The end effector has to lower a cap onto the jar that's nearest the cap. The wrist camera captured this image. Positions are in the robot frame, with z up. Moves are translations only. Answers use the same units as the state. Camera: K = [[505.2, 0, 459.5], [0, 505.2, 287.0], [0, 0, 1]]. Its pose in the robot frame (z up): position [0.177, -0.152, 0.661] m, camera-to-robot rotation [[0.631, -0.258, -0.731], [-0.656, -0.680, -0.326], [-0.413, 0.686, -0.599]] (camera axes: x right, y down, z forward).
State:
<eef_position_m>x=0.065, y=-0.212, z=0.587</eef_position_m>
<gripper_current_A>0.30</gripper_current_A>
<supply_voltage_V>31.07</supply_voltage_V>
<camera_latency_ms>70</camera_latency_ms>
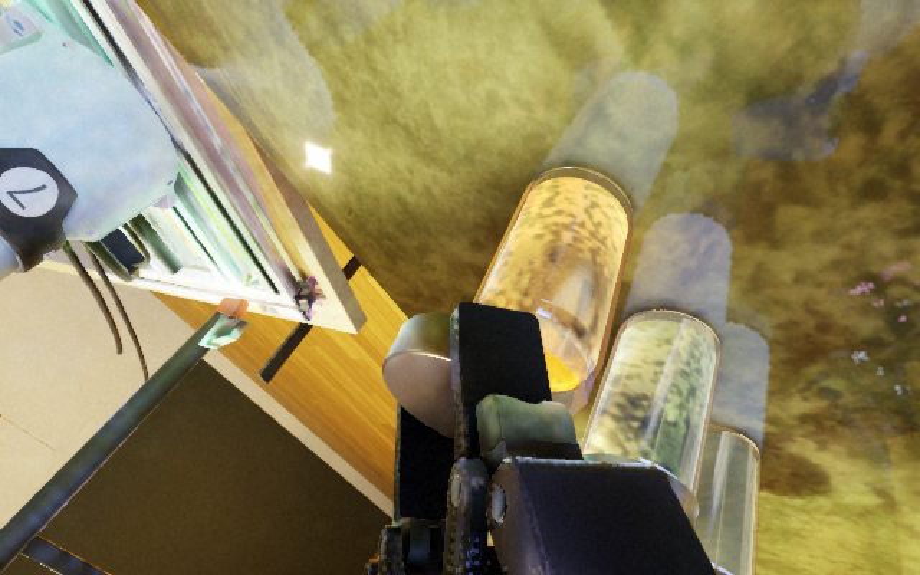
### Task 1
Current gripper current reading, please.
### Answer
0.30 A
